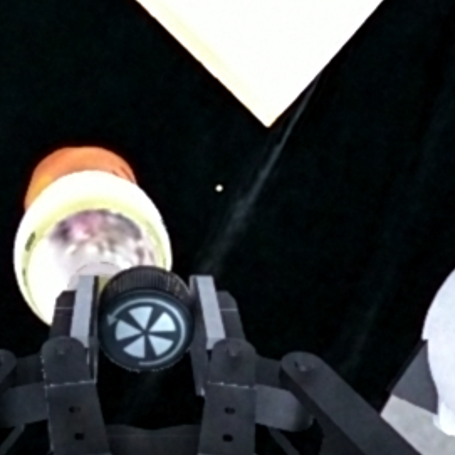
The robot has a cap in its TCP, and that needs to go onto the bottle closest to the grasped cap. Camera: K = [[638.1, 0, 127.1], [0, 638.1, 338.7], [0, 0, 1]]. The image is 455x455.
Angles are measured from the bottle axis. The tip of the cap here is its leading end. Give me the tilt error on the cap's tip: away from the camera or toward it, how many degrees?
Toward the camera, 8°

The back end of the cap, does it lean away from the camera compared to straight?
Yes

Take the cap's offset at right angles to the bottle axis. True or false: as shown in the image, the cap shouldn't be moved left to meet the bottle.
False

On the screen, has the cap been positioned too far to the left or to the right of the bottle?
It has been positioned too far to the right.

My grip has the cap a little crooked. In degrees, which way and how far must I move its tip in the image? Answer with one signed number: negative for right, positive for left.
8°

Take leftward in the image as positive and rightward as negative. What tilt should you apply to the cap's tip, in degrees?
8°

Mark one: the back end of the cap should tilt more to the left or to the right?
right
